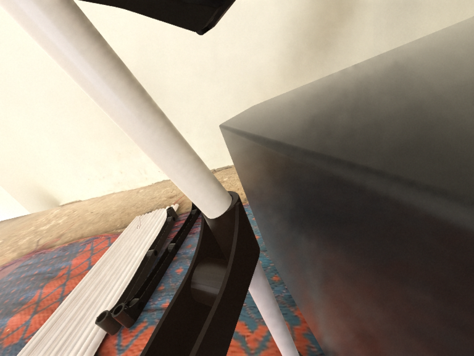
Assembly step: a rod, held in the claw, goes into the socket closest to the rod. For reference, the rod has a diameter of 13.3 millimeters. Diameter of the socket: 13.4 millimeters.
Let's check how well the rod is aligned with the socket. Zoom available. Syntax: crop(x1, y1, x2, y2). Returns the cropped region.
crop(80, 70, 280, 270)
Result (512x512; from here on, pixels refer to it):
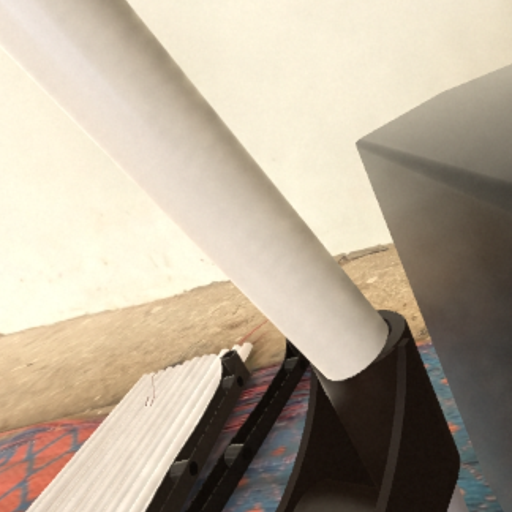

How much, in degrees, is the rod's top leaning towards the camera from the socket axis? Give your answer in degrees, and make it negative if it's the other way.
2

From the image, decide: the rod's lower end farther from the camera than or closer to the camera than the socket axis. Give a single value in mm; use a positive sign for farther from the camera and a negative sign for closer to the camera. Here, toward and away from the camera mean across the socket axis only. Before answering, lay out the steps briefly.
Lower end at [354, 347], socket at [358, 338]
Gap along the axis ≈ 2.9 mm
Pushed straight in, it lands at [361, 361]
Its miss has a component of 21.4 px closer to the camera
Scale that way ≈ 2.87 px/mm
Offset = 21.4 / 2.87 = 7.5 mm
Answer: -7.5

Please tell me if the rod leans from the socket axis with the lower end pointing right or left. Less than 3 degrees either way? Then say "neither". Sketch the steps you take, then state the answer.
Lower end at [354, 347]
50 mm back along its center line: [106, 69]
If it were straight, that would be at [198, 24]
The difference has a component of 101.6 px left
At about 8.79 px/mm, that's 101.6 / 8.79 = 11.6 mm
Its top leans asin(11.6 / 50) = 13° that way, so its lower end points right
Answer: Right
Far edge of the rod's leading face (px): [346, 330]
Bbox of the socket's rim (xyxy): [324, 317, 392, 363]
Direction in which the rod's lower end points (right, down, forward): [0.52, 0.72, 0.46]
